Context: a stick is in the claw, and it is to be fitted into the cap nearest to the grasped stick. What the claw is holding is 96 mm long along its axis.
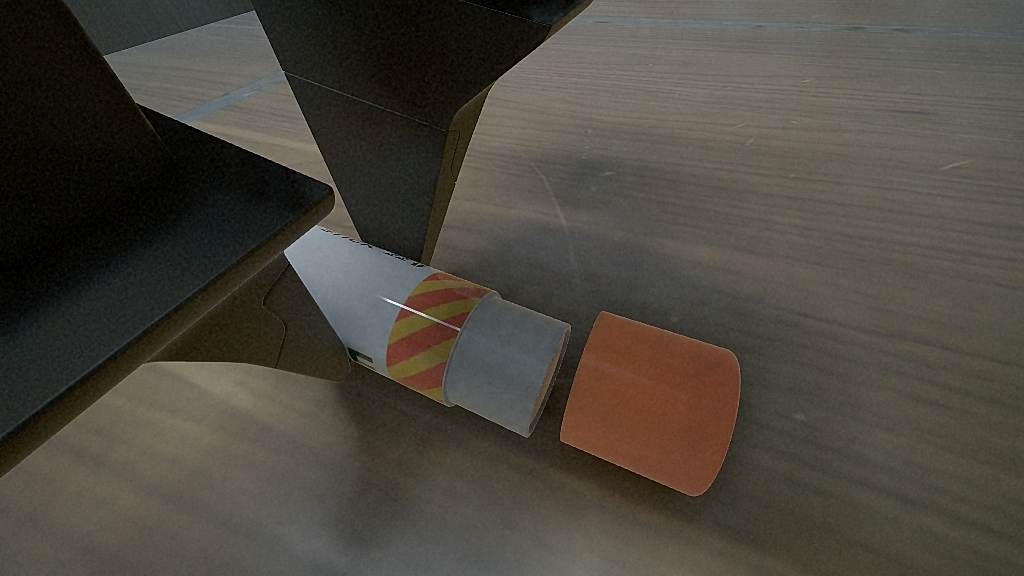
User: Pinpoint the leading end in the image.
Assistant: [550, 380]
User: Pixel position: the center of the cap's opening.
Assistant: [583, 374]
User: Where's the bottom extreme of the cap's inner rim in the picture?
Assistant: [563, 436]
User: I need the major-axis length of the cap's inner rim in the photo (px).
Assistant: 127
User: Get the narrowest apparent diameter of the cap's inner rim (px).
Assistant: 12
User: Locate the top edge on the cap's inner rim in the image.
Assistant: [601, 316]
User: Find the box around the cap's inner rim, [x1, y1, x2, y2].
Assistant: [561, 315, 601, 436]
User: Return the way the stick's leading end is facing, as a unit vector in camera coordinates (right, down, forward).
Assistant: [0.91, 0.33, -0.27]
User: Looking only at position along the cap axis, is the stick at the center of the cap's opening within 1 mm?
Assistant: no
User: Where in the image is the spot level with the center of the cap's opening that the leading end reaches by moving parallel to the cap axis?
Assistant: [577, 390]
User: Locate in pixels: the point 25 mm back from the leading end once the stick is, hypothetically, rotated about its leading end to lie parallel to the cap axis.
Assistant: [448, 341]
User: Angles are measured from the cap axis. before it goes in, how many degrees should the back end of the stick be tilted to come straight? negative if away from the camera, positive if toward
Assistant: -4°
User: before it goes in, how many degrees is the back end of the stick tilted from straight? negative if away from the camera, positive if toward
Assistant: +4°
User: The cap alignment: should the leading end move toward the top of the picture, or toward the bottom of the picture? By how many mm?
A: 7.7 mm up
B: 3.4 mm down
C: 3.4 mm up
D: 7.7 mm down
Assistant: C
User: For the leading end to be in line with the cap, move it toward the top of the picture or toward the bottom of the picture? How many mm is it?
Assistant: 3.4 mm up
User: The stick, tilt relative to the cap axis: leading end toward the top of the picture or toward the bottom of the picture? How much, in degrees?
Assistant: 2 degrees down
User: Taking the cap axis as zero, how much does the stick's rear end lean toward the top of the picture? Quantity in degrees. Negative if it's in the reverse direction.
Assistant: 2
